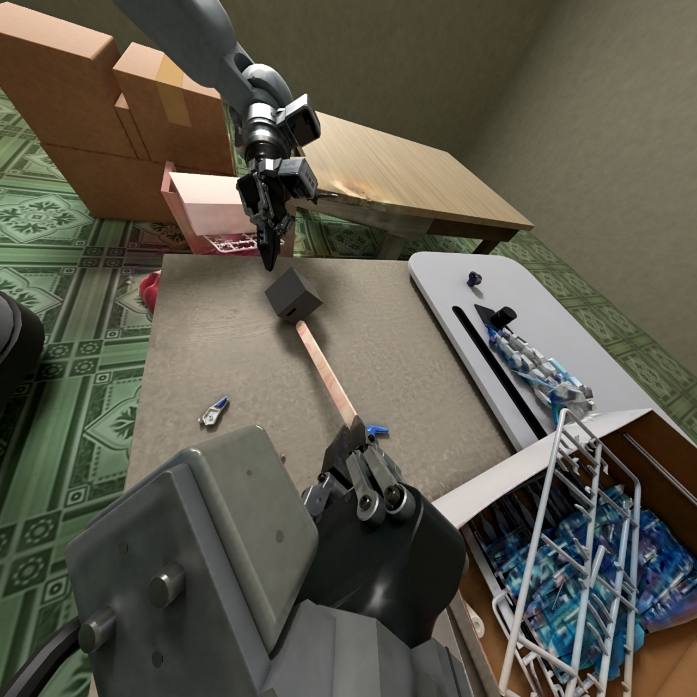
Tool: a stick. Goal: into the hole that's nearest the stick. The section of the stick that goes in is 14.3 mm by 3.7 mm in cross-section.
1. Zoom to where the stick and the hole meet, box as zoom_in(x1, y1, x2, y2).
zoom_in(250, 270, 350, 370)
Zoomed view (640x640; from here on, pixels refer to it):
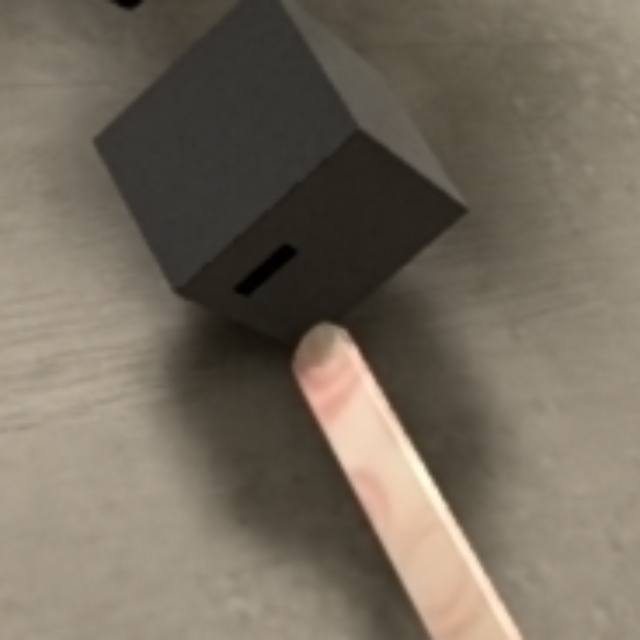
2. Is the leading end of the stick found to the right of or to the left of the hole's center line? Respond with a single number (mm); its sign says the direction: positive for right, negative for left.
1.6
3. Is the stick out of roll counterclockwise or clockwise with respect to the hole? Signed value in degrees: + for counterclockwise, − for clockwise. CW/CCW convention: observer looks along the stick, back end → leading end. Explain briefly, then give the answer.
Across its leading end, its midline runs from x=298, y=352 to x=325, y=321
Matched to the hole, that would run from x=296, y=352 to x=327, y=322
So it's rolled about 5° counterclockwise
=> 5
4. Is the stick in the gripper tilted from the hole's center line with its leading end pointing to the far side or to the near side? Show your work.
If it were straight, the stick would be seen about 58° from end-on
It's seen about 42° from end-on
Its back end leans 58 - 42 = 16° to the near side, so its leading end points to the far side
=> far side
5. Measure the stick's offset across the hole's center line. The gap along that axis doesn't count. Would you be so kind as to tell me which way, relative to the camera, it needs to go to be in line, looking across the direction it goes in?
Toward the camera
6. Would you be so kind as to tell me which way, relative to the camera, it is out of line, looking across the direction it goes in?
Away from the camera
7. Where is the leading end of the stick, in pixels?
x=312, y=337
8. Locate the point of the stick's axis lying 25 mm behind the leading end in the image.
x=352, y=412
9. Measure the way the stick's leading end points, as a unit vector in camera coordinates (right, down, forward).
[-0.47, -0.68, 0.57]
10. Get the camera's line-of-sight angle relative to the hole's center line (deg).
55
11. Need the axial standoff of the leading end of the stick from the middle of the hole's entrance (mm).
16.9
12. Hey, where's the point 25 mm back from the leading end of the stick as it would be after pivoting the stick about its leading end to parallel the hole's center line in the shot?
x=364, y=428
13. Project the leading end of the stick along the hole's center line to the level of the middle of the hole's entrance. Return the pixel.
x=278, y=278
